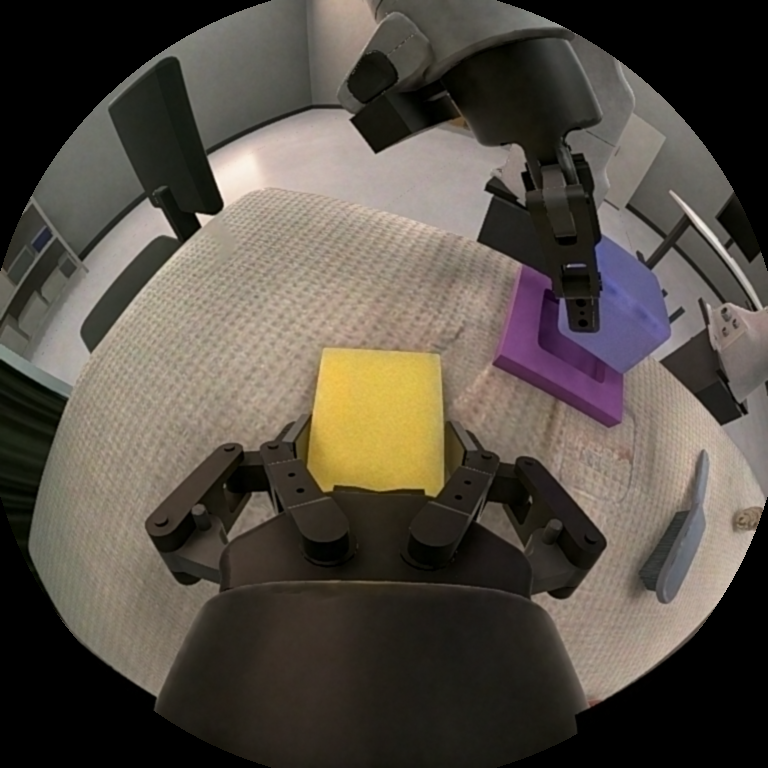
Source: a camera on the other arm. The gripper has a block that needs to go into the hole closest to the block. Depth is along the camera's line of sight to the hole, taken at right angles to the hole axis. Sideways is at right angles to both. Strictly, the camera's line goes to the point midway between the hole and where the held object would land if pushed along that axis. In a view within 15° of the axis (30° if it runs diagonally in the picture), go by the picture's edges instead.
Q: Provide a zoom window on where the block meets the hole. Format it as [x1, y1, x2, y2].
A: [480, 240, 650, 410]
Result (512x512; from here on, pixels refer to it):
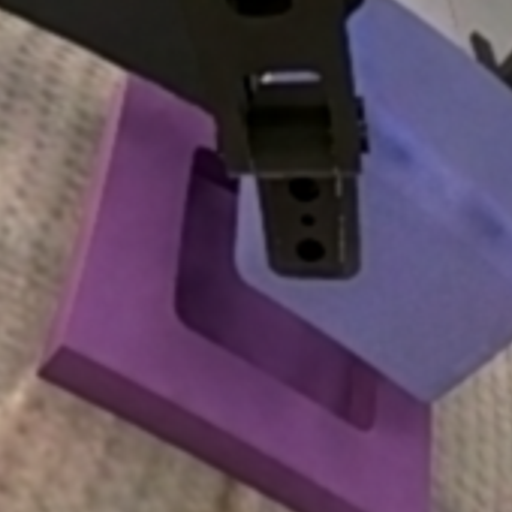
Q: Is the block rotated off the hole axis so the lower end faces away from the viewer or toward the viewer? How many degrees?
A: 0.5 degrees toward
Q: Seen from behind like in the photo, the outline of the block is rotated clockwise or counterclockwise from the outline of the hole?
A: clockwise
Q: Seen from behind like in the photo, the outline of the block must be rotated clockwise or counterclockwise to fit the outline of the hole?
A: counterclockwise
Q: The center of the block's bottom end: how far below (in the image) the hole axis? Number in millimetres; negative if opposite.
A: 4.4
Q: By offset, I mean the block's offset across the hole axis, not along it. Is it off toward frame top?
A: No
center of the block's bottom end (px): (340, 248)
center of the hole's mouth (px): (287, 277)
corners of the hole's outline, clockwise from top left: (193, 135), (376, 248), (375, 441), (166, 316)
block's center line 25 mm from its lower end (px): (396, 192)
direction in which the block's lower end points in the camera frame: [-0.04, 0.39, 0.92]
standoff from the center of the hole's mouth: 19.6 mm
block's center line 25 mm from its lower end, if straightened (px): (396, 193)
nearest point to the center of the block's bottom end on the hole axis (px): (327, 238)
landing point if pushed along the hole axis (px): (300, 286)
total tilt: 0.6 degrees
